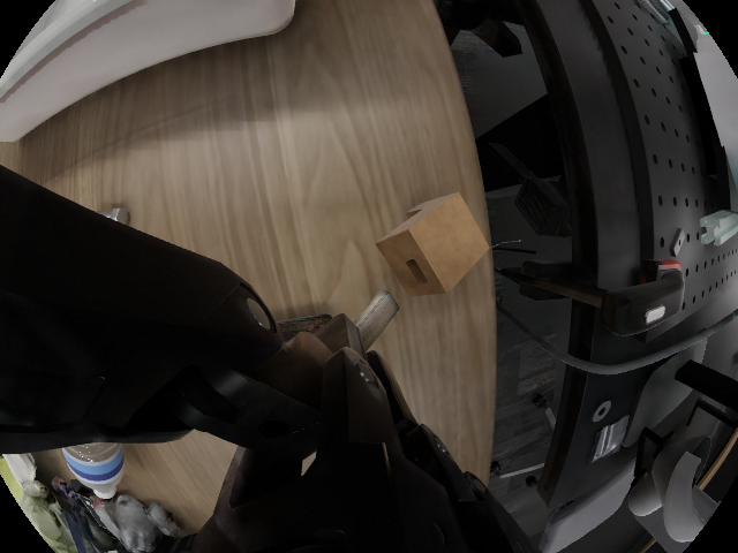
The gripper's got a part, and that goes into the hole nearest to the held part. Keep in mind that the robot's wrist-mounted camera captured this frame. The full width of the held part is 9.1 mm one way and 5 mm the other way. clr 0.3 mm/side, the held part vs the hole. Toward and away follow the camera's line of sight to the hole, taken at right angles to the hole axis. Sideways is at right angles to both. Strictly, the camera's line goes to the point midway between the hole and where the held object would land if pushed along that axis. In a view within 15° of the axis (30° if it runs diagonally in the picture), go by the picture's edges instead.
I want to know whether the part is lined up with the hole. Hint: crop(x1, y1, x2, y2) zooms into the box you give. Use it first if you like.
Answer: crop(330, 240, 450, 360)
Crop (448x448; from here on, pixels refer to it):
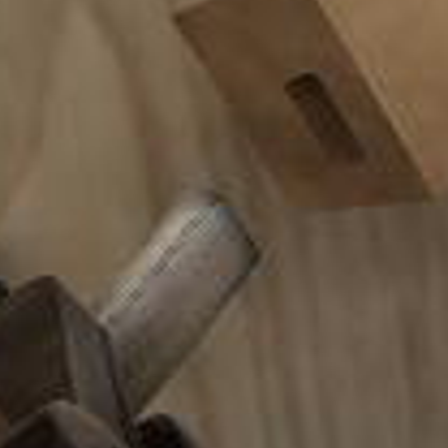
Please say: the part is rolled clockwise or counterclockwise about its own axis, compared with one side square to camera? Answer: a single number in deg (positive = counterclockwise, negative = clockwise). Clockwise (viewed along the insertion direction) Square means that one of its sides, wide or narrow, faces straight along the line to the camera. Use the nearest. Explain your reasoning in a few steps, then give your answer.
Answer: Across its leading end, its midline runs from [201, 187] to [248, 254]
Square to the camera, that would run from [188, 192] to [263, 251]
So it's rolled about 34° clockwise
=> -34
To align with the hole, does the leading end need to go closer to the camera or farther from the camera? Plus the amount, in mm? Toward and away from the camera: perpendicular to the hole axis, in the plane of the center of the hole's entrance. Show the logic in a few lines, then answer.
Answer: Leading end at [225, 221], hole at [324, 120]
Gap along the axis ≈ 9.9 mm
Pushed straight in, it lands at [292, 162]
Its miss has a component of 52.1 px farther from the camera
Scale that way ≈ 5.48 px/mm
Offset = 52.1 / 5.48 = 9.5 mm
=> Closer, 9.5 mm
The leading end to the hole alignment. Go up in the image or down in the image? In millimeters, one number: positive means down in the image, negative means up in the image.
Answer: -1.0
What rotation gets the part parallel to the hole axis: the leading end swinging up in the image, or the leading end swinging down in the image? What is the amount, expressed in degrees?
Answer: Down, 9°
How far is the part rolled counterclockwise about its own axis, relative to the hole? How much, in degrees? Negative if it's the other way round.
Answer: -11
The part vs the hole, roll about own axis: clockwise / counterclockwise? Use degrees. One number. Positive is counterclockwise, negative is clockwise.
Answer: -11
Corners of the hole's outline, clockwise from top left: [280, 81], [315, 71], [369, 161], [333, 166]
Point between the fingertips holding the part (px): [38, 438]
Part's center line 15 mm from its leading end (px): [132, 338]
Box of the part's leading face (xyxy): [184, 186, 266, 256]
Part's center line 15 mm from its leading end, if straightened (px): [112, 320]
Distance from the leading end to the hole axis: 9.6 mm
